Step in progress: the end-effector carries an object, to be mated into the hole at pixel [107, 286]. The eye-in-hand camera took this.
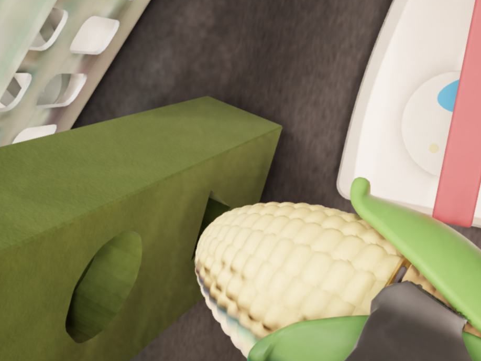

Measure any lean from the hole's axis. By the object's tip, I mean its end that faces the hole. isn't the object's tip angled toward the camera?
no
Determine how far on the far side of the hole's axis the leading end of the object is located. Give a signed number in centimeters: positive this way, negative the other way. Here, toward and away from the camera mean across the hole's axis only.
-1.6
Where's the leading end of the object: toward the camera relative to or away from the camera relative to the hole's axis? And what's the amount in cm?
Toward, 1.6 cm
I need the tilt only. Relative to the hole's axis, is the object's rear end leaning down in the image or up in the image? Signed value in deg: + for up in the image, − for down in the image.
-3
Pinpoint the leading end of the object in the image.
(203, 237)
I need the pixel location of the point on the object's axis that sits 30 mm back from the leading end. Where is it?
(325, 302)
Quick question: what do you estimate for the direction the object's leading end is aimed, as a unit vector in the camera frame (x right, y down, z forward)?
[-0.85, -0.42, 0.32]
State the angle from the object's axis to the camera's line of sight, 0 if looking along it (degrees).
68 degrees
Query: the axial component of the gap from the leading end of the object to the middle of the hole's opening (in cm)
2.2 cm
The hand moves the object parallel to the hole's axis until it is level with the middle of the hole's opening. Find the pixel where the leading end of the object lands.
(119, 197)
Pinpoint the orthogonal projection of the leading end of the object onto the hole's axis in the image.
(183, 325)
